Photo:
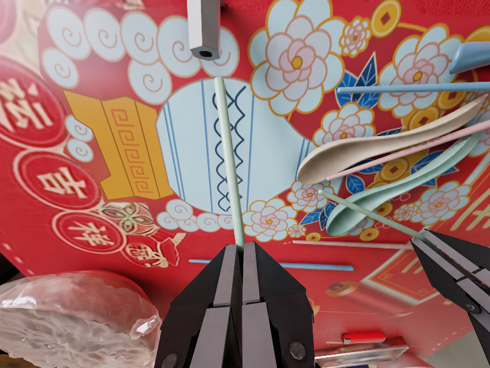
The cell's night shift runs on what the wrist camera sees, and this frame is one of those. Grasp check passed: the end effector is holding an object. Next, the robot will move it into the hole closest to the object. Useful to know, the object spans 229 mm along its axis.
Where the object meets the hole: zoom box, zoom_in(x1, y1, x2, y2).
zoom_in(180, 30, 280, 130)
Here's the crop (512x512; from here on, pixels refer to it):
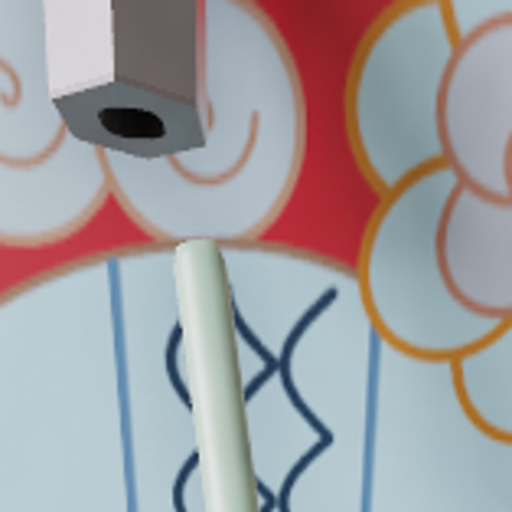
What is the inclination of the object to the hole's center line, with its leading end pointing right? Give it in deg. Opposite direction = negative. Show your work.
Leading end at (198, 248)
20 mm back along its center line: (220, 417)
If it were straight, that would be at (200, 435)
The difference has a component of 18.5 px right
At about 8.42 px/mm, that's 18.5 / 8.42 = 2.2 mm
Its rear end leans asin(2.2 / 20) = 6° that way, so its leading end points left
Answer: -6
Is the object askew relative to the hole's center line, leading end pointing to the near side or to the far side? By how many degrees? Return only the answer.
20 degrees to the far side
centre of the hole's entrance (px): (132, 123)
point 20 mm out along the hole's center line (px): (138, 326)
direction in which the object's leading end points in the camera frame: [-0.13, -0.99, 0.02]
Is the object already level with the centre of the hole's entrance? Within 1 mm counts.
no
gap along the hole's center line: 11.5 mm
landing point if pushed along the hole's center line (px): (197, 129)
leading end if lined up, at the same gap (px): (135, 243)
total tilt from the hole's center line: 21 degrees
